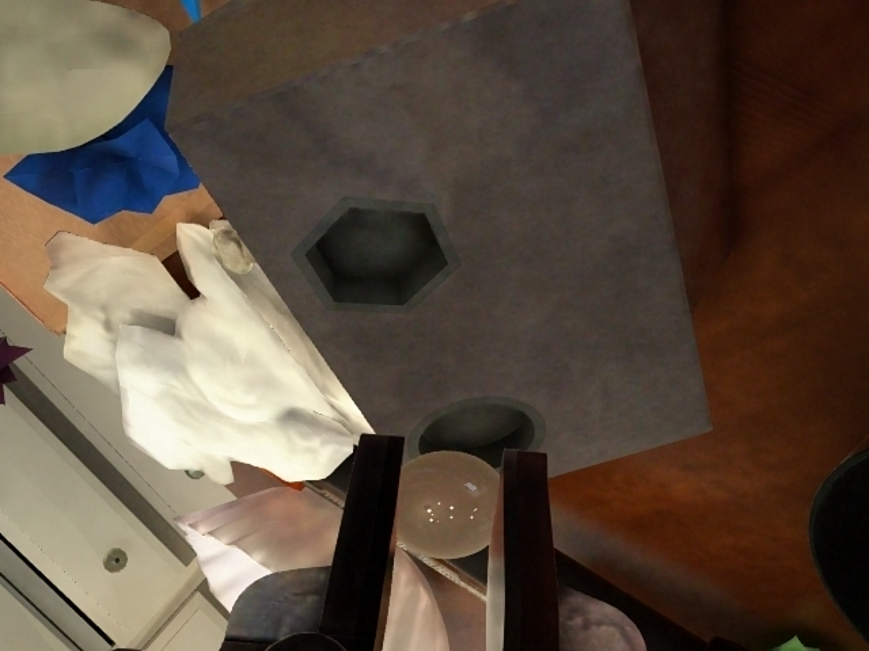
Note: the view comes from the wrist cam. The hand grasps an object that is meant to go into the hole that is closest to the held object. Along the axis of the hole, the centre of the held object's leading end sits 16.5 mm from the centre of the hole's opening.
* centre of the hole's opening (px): (476, 440)
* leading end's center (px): (447, 488)
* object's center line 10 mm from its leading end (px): (445, 531)
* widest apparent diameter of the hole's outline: 118 px
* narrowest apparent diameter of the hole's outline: 67 px
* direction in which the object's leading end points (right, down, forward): [0.05, -0.51, 0.86]
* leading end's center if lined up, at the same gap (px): (490, 517)
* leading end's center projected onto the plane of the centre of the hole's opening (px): (436, 408)
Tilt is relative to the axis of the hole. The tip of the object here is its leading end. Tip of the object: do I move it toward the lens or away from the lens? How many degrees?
Toward the lens, 17°
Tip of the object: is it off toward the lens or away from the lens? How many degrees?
Away from the lens, 17°
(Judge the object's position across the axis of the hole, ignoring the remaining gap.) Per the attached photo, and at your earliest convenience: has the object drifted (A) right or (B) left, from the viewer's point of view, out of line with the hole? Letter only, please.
B
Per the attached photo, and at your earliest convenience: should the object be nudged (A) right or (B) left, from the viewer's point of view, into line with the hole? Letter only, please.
A
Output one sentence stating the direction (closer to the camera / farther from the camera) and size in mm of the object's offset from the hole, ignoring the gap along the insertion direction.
The object is 11 mm closer to the camera.
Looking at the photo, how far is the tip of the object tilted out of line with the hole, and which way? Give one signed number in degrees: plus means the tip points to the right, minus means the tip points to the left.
7°
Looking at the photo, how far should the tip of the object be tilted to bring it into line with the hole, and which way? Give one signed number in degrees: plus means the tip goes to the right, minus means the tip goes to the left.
-7°
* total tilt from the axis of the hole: 18°
